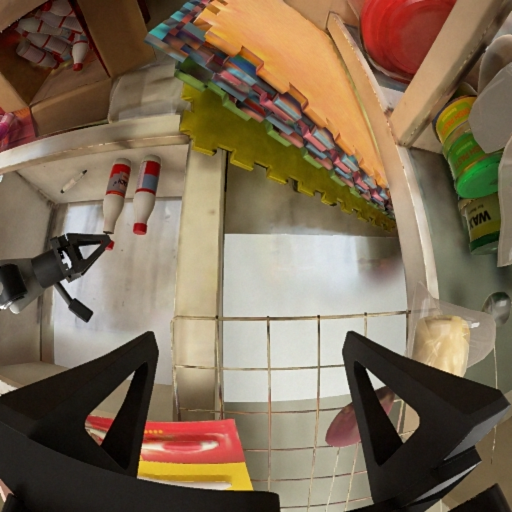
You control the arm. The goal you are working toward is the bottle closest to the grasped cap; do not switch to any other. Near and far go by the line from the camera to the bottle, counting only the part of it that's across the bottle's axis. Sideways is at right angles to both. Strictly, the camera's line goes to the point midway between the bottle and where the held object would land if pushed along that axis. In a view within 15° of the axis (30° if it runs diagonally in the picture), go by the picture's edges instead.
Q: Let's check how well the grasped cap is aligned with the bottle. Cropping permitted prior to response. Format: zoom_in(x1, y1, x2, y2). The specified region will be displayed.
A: zoom_in(60, 190, 160, 290)
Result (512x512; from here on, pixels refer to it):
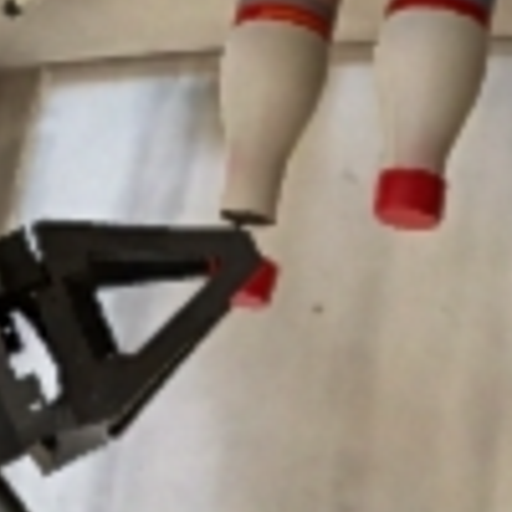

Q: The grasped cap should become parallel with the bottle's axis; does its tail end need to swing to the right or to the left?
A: right

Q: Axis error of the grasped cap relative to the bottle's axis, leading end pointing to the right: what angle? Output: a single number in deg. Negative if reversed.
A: +7

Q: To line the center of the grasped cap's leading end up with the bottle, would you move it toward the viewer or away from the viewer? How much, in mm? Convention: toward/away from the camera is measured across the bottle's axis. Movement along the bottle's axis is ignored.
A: Can't tell exactly from this view: somewhere between 7.0 mm toward and 19.0 mm away. A closer look or another angle would help.

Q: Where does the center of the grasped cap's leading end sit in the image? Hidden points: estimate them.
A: [247, 260]

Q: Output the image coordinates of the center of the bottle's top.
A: [247, 218]

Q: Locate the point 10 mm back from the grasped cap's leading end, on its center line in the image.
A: [240, 287]

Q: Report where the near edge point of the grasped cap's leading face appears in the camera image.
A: [248, 250]

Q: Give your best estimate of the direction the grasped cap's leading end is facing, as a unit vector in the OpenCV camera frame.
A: [0.09, -0.95, 0.31]

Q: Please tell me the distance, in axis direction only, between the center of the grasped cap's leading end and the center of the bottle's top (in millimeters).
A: 14.1 mm

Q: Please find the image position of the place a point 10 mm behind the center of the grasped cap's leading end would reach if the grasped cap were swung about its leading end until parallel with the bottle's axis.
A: [243, 288]

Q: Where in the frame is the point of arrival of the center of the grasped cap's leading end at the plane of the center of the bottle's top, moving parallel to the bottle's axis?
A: [253, 221]
